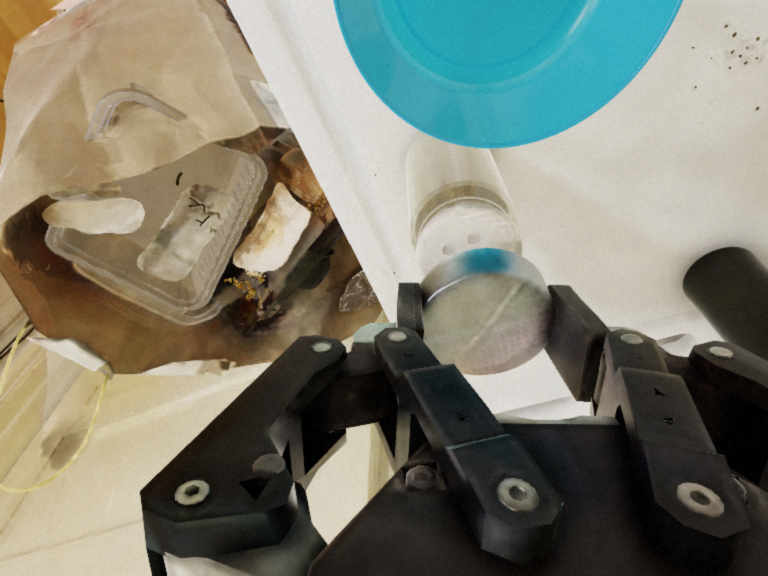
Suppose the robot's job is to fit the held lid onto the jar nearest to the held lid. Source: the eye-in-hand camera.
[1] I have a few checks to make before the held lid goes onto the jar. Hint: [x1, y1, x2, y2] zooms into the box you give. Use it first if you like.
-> [390, 100, 640, 350]
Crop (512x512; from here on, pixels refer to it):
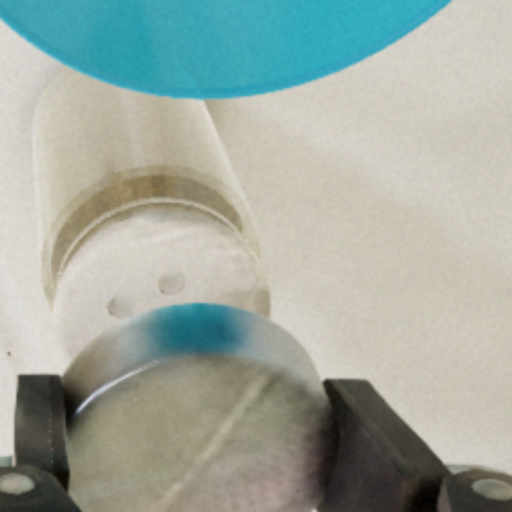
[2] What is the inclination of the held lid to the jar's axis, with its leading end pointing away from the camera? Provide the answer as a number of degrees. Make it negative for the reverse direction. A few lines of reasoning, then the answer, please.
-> Leading end at [183, 412]
10 mm back along its center line: [192, 452]
If it were straight, that would be at [192, 451]
The difference has a component of 0.8 px farther from the camera
At about 4.73 px/mm, that's 0.8 / 4.73 = 0.2 mm
Its tail end leans asin(0.2 / 10) = 1° that way, so its leading end points closer to the camera
Answer: -1
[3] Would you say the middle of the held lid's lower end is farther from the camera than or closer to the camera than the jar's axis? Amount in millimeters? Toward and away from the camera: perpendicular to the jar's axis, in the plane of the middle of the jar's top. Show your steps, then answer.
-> Leading end at [183, 412], jar at [162, 322]
Gap along the axis ≈ 18.0 mm
Pushed straight on, it lands at [169, 352]
Its miss has a component of 30.3 px farther from the camera
Scale that way ≈ 4.56 px/mm
Offset = 30.3 / 4.56 = 6.6 mm
Answer: 6.6 mm farther
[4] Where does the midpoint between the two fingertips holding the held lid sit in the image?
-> [182, 425]
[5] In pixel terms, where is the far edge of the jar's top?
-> [181, 405]
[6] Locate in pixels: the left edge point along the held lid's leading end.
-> [54, 440]
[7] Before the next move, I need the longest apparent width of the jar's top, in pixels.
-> 219
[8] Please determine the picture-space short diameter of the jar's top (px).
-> 178
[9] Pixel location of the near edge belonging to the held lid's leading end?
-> [158, 305]
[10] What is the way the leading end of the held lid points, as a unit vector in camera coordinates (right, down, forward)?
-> [0.02, -0.61, 0.79]
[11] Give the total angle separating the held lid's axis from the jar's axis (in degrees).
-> 1
